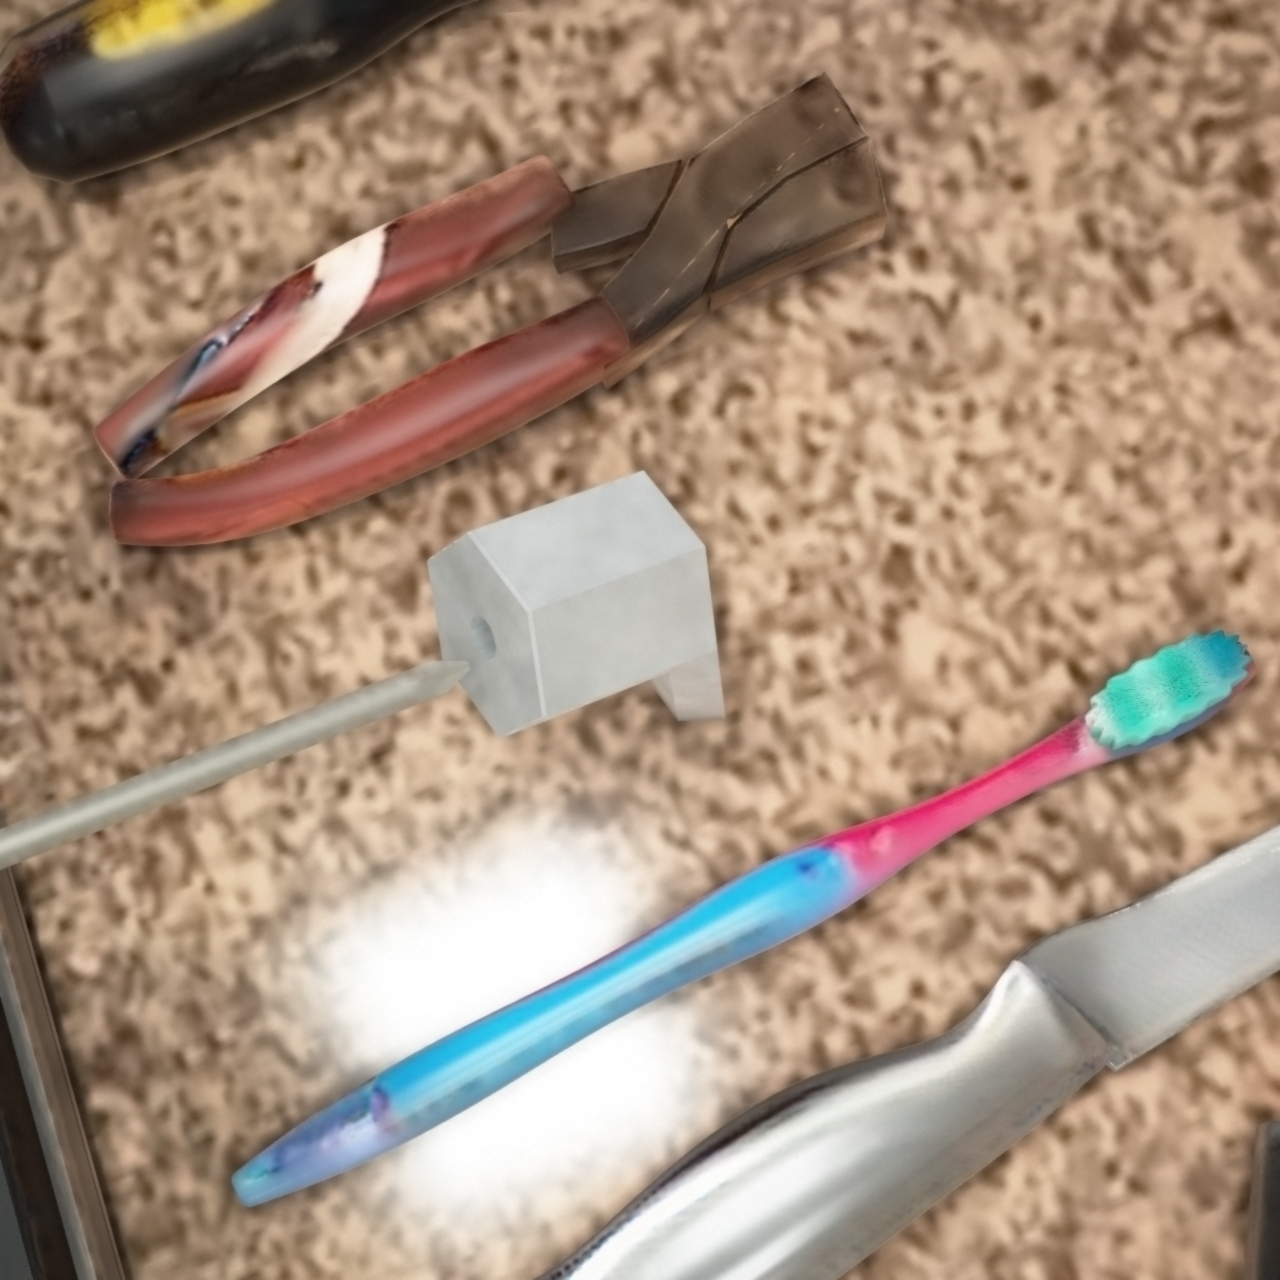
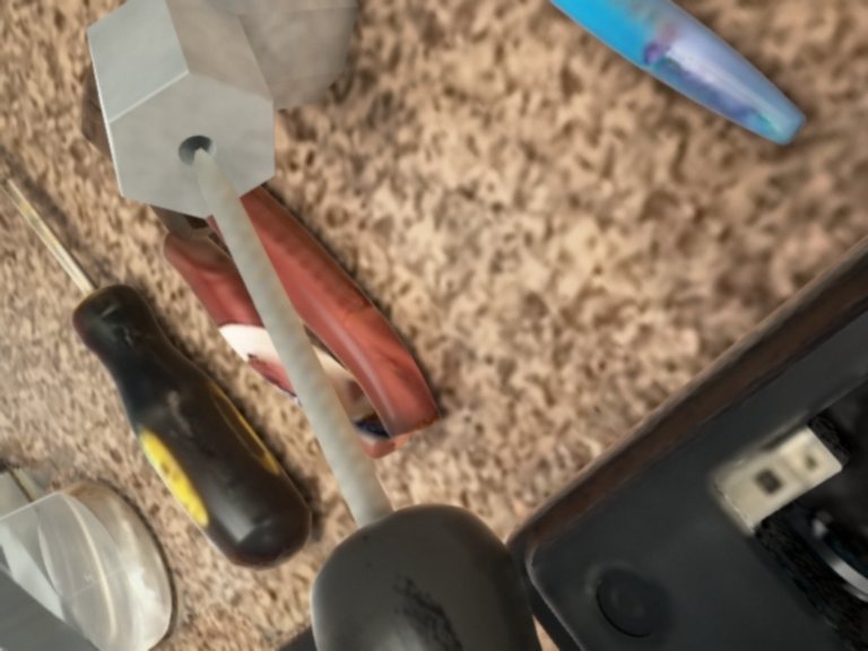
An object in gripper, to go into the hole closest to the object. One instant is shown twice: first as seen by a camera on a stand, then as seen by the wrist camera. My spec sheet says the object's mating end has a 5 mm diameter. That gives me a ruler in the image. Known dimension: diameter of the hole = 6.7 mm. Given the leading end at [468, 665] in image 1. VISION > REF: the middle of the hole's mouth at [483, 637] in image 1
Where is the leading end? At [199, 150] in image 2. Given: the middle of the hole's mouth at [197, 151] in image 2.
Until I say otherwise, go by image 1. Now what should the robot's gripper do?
Swing the object's tail end 6.6 degrees toward the viewer, pivoting on its leading end. Shift the object 2.9 mm toward the top of the picture and 2.2 mm away from the viewer. Then slide it straight in.
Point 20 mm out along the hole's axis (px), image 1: [360, 683]
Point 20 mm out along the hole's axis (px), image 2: [220, 225]
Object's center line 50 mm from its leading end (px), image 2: [306, 372]
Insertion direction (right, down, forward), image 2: [-0.35, -0.72, 0.60]
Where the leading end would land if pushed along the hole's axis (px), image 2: [194, 134]
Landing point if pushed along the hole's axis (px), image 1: [497, 654]
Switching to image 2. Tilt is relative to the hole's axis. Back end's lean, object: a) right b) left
a
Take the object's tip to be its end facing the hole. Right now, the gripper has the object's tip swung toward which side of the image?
Left
